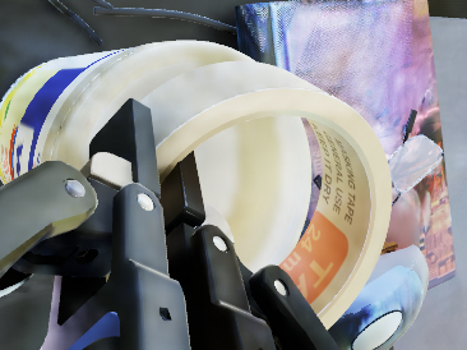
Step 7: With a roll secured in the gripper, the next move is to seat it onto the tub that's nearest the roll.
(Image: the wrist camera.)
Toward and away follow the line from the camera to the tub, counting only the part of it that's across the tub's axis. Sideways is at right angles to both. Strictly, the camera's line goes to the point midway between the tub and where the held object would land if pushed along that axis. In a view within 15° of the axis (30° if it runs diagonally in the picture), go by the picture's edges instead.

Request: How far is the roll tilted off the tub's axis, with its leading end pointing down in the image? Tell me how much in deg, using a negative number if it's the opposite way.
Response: -16
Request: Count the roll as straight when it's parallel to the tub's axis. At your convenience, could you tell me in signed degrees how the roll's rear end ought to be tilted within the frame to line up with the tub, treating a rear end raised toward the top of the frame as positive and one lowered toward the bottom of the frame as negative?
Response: +16°
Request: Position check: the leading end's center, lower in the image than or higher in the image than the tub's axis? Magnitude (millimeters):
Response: lower, 1 mm
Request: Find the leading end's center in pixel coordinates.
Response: (222, 196)
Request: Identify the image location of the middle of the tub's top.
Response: (196, 183)
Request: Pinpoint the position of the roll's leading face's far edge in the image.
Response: (325, 233)
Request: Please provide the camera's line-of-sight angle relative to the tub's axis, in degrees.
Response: 27 degrees
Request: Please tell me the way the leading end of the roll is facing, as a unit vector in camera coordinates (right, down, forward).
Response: [-0.36, -0.23, 0.91]
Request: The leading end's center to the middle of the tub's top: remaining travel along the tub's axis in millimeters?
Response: 21 mm
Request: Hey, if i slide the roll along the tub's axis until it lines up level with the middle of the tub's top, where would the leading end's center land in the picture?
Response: (197, 186)
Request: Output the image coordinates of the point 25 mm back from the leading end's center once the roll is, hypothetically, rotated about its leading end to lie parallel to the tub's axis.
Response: (260, 211)
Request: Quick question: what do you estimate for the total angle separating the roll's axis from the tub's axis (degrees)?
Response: 17 degrees
